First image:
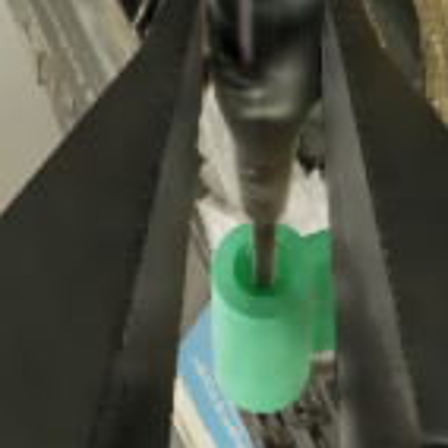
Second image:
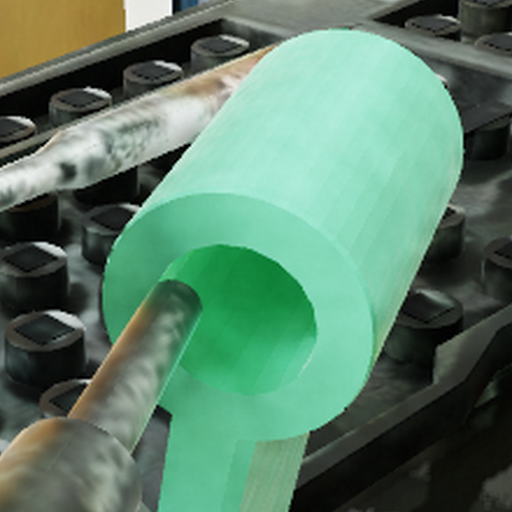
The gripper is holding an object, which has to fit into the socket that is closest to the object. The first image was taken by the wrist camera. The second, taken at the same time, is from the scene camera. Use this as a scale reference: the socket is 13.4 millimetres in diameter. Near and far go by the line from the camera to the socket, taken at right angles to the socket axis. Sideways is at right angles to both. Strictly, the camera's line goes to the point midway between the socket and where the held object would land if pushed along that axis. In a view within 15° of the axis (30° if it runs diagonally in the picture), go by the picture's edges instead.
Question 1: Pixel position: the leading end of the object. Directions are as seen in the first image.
[263, 279]
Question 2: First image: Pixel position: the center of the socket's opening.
[263, 266]
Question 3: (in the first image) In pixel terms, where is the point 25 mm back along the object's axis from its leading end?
[264, 194]
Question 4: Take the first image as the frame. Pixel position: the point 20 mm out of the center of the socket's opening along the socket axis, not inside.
[264, 205]
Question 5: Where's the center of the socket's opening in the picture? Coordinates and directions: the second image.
[233, 321]
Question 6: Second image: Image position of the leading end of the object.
[174, 304]
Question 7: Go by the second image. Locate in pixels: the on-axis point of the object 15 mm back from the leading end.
[113, 410]
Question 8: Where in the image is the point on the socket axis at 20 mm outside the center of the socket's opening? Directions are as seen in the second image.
[147, 460]
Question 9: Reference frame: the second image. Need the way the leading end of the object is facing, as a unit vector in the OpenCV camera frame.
[0.32, -0.49, 0.81]
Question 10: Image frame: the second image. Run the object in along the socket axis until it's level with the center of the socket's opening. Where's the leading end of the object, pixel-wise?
[186, 287]
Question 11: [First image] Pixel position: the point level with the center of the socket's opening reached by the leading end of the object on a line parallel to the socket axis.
[263, 287]
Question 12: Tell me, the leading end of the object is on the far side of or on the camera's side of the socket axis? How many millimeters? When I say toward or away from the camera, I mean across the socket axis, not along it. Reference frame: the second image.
0.3 mm to the camera's side
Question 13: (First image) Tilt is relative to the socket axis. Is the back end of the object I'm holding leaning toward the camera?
No.
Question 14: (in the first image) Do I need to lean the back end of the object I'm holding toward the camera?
Yes.
